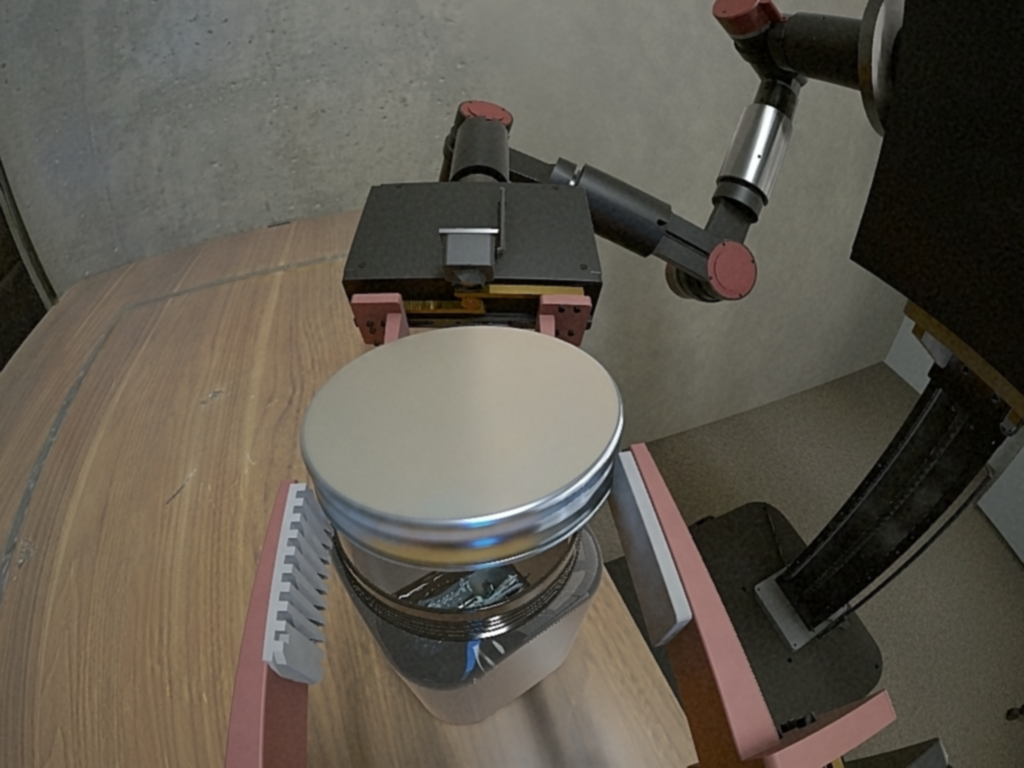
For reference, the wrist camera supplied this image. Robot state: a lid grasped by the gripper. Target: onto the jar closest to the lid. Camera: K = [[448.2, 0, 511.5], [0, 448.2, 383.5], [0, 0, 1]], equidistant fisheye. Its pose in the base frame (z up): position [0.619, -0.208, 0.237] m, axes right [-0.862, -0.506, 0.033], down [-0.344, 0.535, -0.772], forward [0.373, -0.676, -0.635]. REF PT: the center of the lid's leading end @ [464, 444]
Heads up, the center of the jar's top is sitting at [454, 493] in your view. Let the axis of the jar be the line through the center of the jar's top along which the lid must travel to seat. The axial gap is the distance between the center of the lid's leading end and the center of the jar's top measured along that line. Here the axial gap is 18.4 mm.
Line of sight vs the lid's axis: 50 degrees

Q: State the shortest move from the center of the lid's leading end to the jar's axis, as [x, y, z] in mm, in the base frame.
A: [1.7, 4.4, 0.0]

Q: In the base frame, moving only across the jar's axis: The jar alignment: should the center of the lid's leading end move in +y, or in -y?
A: +y
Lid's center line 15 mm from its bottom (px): [458, 399]

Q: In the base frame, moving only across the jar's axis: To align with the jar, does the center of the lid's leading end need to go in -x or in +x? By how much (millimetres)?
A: +x, 2 mm

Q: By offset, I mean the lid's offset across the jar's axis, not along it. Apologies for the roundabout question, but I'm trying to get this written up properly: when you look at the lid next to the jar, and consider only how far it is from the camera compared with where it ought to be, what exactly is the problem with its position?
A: It's too far from the camera

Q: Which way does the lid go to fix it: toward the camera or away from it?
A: Toward the camera, 2 mm.

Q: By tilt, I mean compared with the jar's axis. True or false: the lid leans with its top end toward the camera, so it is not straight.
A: False

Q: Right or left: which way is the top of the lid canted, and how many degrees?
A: Left, 3 degrees
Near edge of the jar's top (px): [465, 613]

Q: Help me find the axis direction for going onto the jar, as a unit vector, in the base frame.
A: [0.00, 0.00, -1.00]
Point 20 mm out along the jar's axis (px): [449, 448]
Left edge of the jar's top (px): [329, 500]
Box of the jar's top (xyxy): [331, 407, 582, 613]
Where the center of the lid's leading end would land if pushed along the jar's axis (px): [467, 486]
